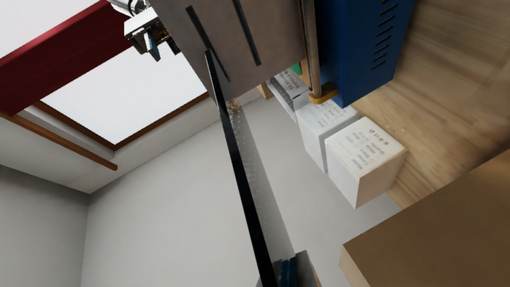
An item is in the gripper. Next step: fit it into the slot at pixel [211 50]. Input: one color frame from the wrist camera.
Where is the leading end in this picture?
(226, 83)
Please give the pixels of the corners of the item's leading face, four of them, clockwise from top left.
(204, 50), (210, 48), (242, 107), (237, 109)
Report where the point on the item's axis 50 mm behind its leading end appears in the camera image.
(238, 120)
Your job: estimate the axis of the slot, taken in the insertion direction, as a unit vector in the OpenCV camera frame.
[-0.38, -0.66, 0.65]
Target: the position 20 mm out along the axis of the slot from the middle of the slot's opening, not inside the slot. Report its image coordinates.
(217, 59)
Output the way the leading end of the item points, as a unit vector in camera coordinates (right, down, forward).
[-0.27, -0.75, 0.61]
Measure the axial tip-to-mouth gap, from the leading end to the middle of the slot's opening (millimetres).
27 mm
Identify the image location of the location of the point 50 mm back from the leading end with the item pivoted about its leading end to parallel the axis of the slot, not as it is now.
(245, 114)
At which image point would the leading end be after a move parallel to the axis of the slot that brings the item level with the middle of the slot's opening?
(218, 70)
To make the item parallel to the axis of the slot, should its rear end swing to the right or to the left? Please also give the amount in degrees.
right, 6 degrees
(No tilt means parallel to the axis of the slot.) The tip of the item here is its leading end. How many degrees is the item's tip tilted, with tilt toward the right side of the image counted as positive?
6°
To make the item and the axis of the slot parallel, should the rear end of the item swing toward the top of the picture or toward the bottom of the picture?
up
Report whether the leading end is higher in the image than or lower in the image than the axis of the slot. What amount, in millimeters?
lower, 20 mm
